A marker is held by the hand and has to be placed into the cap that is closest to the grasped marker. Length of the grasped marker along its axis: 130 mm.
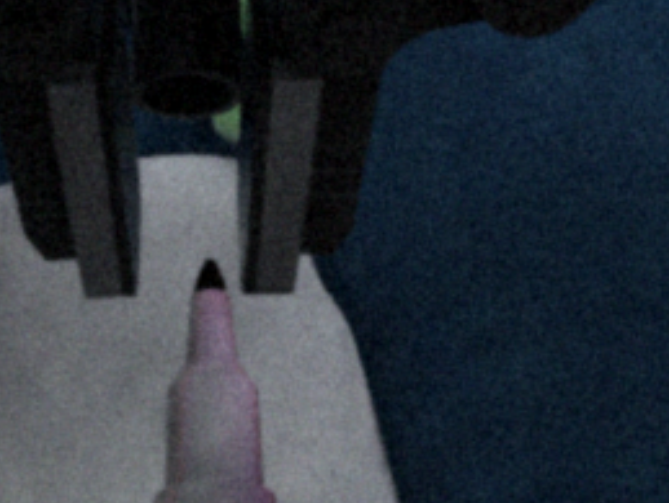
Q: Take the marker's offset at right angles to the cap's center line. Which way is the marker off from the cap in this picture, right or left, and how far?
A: Right, 2.8 mm
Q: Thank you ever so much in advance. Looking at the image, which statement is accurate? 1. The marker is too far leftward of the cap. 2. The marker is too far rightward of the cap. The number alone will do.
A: 2
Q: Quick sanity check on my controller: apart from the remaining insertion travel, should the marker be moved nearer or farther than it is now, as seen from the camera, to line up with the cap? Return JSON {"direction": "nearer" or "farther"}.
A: {"direction": "nearer"}
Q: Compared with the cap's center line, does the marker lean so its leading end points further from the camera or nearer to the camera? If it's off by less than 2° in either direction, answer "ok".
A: further
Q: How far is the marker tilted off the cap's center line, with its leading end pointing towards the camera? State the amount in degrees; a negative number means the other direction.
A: -18
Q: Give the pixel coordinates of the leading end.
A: (209, 261)
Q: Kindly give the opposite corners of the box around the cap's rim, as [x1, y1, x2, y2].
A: [141, 75, 232, 114]
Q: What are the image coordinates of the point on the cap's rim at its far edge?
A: (187, 114)
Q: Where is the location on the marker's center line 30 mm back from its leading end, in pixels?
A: (213, 468)
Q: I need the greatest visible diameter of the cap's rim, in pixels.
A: 91 px
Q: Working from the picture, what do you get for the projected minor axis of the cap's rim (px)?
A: 40 px
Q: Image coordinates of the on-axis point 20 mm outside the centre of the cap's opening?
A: (188, 232)
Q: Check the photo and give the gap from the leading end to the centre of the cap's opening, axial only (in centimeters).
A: 2.24 cm
